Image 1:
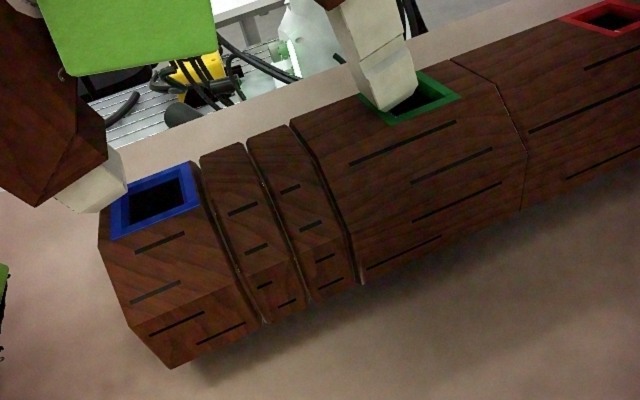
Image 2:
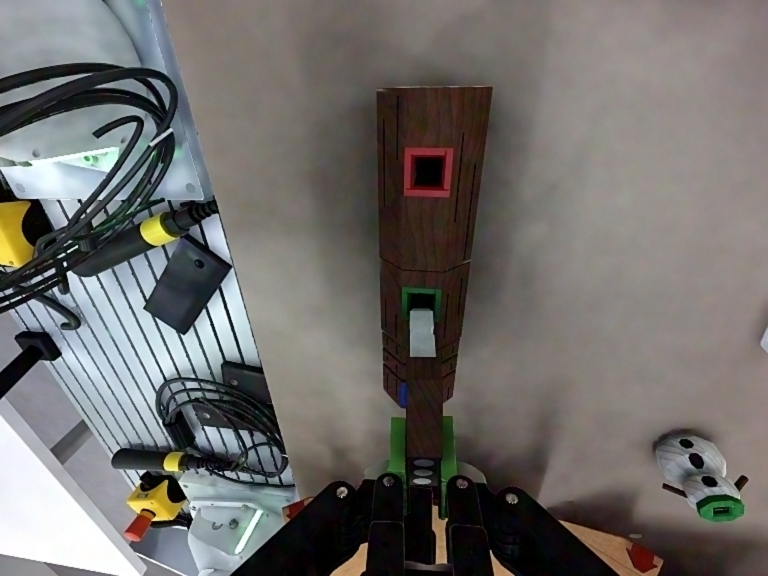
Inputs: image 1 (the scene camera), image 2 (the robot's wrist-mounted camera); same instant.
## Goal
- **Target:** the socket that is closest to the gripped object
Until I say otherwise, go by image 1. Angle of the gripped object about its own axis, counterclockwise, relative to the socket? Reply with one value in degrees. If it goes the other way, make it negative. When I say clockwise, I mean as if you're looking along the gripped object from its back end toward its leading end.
1

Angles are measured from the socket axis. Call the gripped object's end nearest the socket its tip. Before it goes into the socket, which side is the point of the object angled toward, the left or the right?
It's angled toward the right.

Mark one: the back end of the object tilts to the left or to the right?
left

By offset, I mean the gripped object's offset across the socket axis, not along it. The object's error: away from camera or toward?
Toward the camera.

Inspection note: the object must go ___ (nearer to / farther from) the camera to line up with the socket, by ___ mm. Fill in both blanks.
Farther from, 2 mm

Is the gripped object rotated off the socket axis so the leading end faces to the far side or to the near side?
far side

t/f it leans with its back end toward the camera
true

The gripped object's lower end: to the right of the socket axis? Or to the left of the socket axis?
left

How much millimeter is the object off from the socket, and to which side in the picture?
4 mm to the left

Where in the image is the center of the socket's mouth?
(405, 95)

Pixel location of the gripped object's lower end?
(390, 96)

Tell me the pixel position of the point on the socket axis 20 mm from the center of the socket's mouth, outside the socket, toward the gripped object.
(400, 21)

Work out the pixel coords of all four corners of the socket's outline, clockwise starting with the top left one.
(370, 94), (414, 78), (443, 96), (395, 115)

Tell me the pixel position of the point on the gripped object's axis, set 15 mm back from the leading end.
(374, 50)

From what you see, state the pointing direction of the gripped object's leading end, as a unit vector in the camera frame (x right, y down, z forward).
[0.38, 0.56, 0.74]

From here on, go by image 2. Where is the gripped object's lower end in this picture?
(420, 313)

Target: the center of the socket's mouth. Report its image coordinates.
(420, 304)

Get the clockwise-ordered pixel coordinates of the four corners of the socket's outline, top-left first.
(408, 293), (434, 294), (433, 316), (407, 314)

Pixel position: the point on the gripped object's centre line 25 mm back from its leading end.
(422, 351)

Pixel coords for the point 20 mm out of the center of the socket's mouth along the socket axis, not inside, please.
(418, 326)

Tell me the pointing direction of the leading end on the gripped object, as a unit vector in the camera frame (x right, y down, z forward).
[0.05, -0.71, 0.71]

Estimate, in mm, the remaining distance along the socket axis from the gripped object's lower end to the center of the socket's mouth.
2 mm

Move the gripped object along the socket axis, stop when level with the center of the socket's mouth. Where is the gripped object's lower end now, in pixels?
(420, 311)

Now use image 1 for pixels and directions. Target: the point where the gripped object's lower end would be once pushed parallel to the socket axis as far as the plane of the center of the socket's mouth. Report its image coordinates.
(391, 101)
